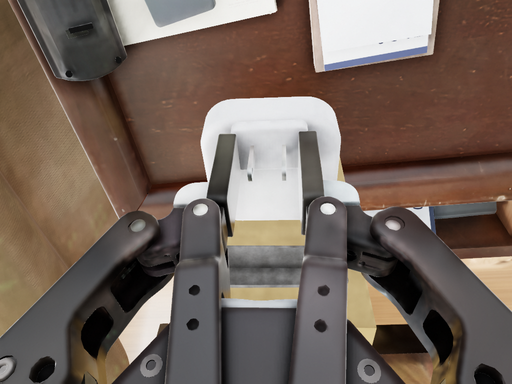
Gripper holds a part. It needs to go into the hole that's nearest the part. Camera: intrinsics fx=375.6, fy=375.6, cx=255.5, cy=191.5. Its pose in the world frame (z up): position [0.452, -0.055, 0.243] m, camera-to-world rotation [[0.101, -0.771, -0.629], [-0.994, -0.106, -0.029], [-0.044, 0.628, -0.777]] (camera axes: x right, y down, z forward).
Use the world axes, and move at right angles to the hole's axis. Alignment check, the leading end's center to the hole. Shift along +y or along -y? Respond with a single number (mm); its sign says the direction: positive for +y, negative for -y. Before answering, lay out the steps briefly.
Move right ≈ 1.5 mm, along [0.16, -0.99, -0.03]
Move farther from the camera ≈ -12.1 mm, along [0.00, 0.03, -1.00]
y: 1.5 × -0.99 + -12.1 × 0.03 = -1.8 mm
Answer: -1.8
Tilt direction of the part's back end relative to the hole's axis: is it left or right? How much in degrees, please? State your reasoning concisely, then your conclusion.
Leading end at (272, 207)
50 mm back along its center line: (269, 128)
If it were straight, that would be at (269, 121)
The difference has a component of 0.8 px left
At about 2.31 px/mm, that's 0.8 / 2.31 = 0.3 mm
Its back end leans asin(0.3 / 50) = 0° that way
Answer: 0°
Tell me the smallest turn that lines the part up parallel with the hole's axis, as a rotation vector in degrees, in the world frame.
[-1, 6, 0]
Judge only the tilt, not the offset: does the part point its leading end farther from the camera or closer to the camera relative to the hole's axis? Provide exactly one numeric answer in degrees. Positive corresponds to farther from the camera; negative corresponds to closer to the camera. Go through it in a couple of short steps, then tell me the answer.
If it were straight, the part would be seen about 49° from end-on
It's seen about 43° from end-on
Its back end leans 49 - 43 = 6° closer to the camera, so its leading end points farther from the camera
Answer: 6
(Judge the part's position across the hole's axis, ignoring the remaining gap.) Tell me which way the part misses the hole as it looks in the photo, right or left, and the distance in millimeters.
Left, 1.5 millimeters
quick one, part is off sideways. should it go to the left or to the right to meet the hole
to the right
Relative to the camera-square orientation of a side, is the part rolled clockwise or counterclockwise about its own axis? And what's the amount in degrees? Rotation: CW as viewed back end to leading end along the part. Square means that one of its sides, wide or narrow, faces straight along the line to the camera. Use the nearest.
Clockwise, 3°
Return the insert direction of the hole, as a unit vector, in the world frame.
[-0.99, -0.16, 0.00]
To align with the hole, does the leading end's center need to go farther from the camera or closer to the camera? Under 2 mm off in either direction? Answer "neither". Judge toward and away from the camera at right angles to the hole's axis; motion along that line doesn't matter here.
Closer
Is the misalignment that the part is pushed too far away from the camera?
Yes
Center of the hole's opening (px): (277, 265)
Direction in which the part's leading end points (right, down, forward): [0.06, 0.71, 0.71]
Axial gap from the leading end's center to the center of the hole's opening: 32.5 mm
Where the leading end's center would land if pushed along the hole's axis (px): (274, 249)
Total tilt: 6°
